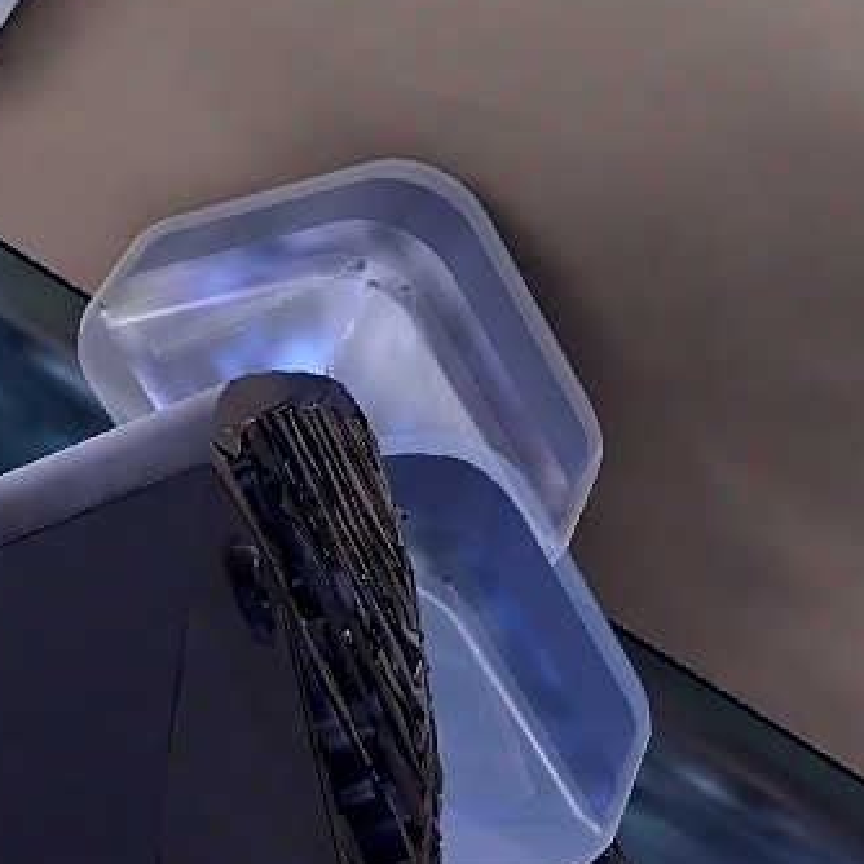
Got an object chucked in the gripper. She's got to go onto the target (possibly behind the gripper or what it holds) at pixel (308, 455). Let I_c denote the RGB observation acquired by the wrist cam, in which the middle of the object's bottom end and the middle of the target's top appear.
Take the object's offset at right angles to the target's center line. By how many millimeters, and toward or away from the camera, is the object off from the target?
4 mm away from the camera.
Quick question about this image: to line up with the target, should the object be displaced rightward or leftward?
It should be displaced leftward.
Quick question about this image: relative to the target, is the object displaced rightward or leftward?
It's displaced rightward.
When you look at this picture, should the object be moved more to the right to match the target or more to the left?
left
